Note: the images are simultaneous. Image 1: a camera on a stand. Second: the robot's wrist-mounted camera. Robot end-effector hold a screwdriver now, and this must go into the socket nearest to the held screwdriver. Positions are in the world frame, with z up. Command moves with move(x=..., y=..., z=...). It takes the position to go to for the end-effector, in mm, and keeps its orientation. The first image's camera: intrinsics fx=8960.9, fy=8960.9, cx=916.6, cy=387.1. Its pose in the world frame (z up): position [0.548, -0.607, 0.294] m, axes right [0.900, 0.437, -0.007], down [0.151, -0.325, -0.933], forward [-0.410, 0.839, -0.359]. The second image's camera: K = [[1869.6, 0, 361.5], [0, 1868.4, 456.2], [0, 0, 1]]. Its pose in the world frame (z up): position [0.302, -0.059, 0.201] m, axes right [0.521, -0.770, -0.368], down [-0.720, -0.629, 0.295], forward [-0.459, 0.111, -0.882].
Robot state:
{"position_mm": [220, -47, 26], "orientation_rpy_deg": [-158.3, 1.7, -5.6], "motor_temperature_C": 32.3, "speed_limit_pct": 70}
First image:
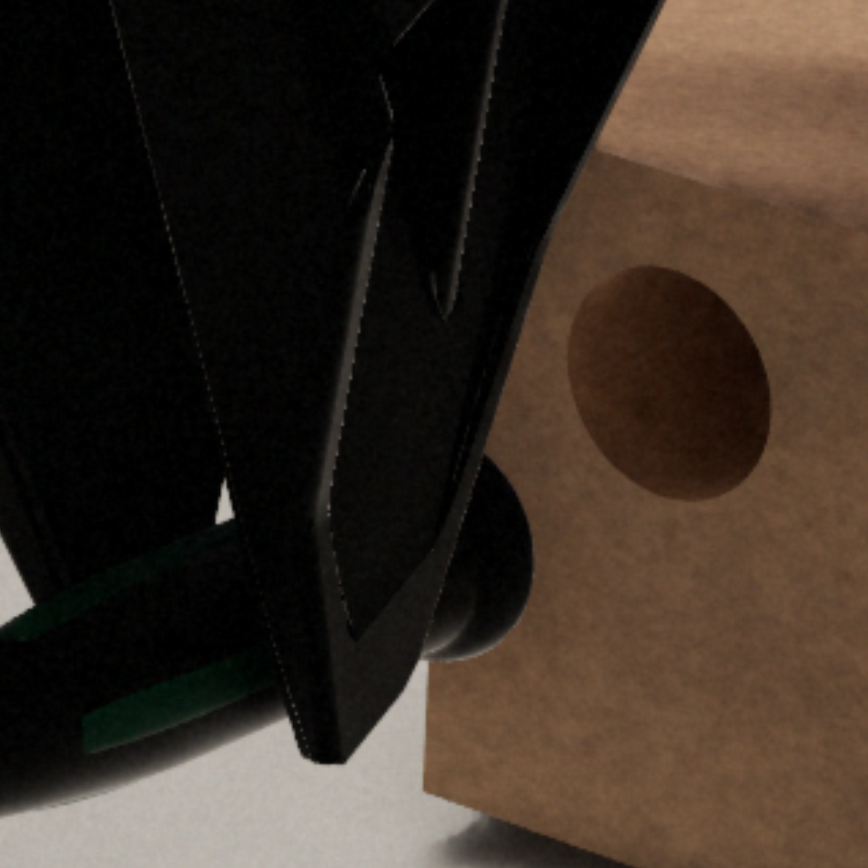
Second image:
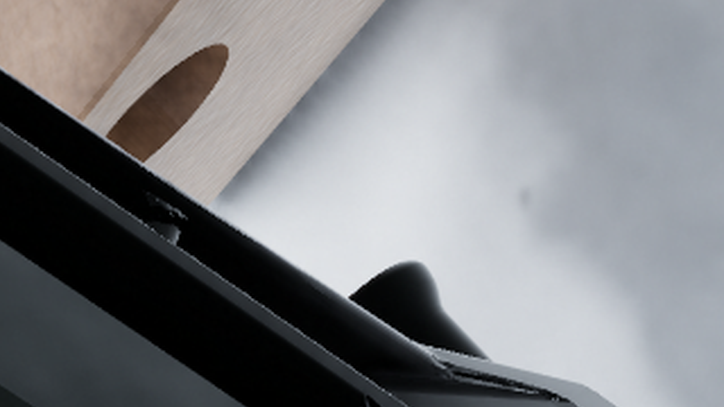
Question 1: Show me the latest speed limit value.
70%

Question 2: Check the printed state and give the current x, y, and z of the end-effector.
[220, -47, 26]
